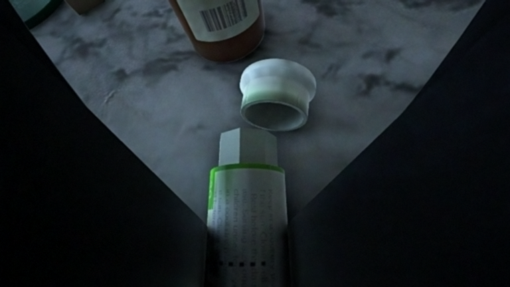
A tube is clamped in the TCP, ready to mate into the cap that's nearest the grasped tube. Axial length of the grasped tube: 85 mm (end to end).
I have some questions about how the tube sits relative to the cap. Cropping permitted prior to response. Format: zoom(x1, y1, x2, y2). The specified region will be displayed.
zoom(80, 27, 340, 287)
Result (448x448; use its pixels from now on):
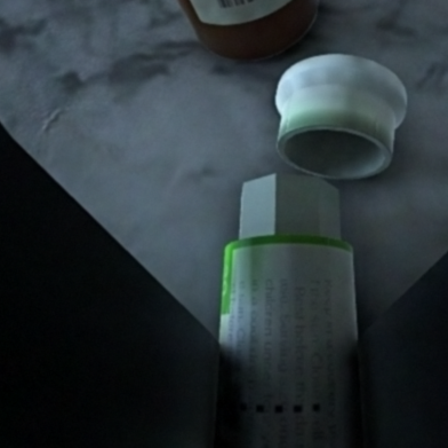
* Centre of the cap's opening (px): [333, 156]
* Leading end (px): [288, 193]
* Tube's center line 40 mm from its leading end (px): [288, 377]
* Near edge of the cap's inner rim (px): [340, 130]
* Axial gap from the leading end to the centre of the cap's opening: 11.6 mm
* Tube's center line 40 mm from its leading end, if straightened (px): [258, 374]
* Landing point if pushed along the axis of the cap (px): [296, 150]
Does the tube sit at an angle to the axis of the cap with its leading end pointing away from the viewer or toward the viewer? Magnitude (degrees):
Away, 1°
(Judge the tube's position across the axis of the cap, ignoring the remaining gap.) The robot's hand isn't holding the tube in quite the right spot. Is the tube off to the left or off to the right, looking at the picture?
It's off to the left.
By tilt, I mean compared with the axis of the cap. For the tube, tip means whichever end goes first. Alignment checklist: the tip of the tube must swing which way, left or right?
right
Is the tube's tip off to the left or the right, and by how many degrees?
The left, 9°
